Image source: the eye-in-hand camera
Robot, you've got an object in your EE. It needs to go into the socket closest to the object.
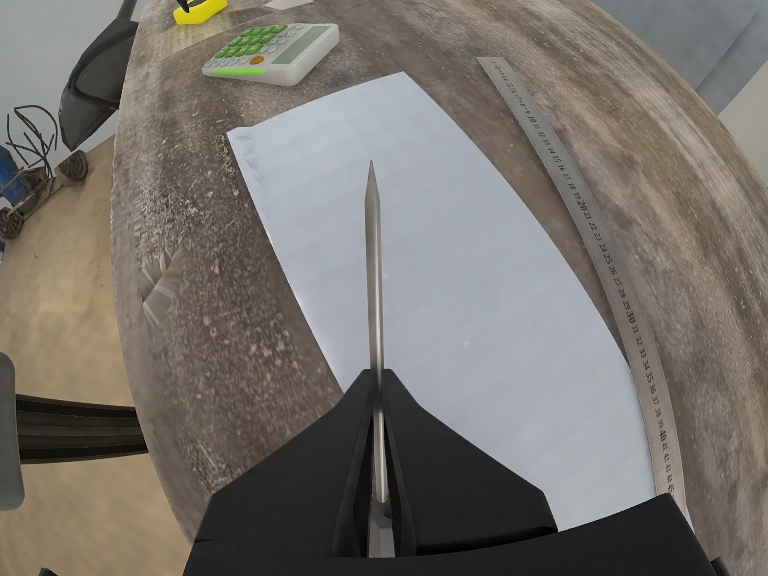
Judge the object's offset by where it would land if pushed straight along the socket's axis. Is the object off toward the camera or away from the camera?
away from the camera
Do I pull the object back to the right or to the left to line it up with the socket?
right
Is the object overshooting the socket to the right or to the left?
left
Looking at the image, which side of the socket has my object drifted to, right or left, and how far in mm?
Left, 4.8 mm
